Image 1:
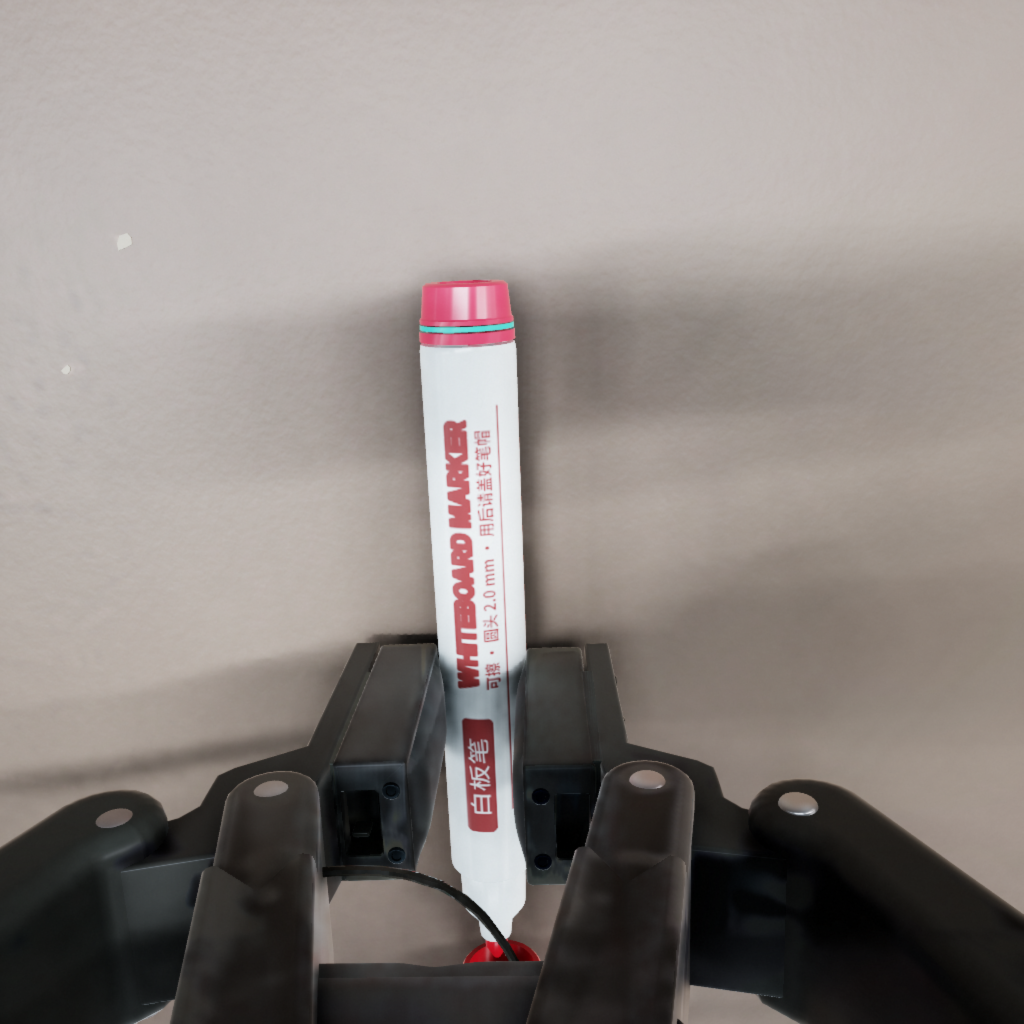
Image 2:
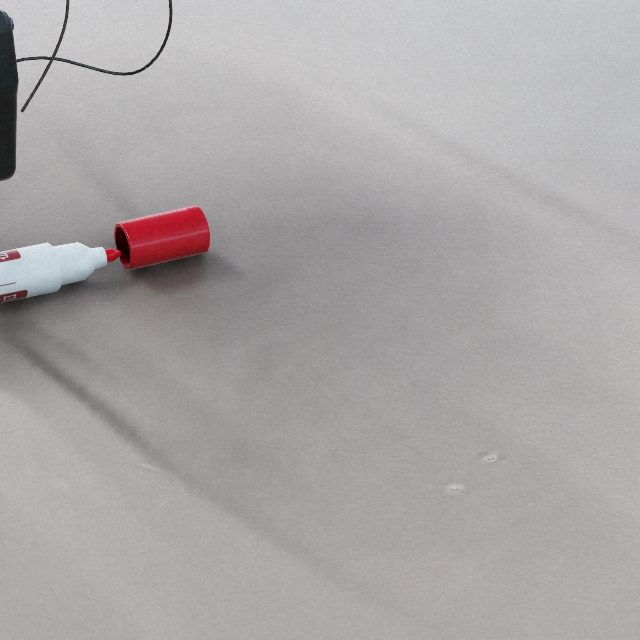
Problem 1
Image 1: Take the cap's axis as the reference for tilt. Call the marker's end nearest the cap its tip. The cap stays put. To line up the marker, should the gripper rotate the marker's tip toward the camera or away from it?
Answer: Rotate the tip 2° toward the camera.
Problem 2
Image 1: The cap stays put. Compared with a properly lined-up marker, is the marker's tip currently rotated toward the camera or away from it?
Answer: The tip is rotated 2° away from the camera.
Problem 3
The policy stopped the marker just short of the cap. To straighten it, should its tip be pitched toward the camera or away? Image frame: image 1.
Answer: Its tip should be pitched toward the camera.
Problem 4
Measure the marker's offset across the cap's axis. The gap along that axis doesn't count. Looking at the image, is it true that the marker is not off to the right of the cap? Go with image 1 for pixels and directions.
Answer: Yes
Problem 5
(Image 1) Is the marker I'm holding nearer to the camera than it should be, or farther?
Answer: It's farther than it should be.
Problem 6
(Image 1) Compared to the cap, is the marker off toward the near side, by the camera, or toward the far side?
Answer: Toward the far side, 1.8 mm.
